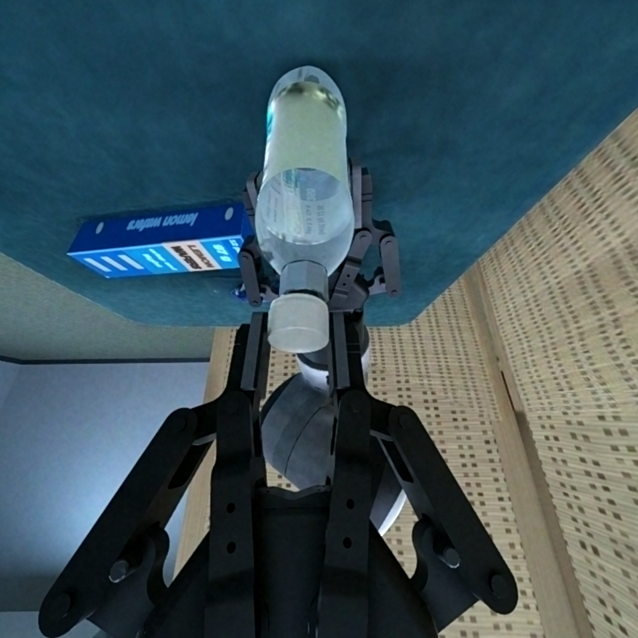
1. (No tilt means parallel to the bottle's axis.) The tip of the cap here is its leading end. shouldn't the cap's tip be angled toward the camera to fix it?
yes

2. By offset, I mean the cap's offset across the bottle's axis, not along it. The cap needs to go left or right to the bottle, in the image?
Right

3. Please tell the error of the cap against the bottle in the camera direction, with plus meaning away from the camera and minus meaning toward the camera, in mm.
+3.6 mm
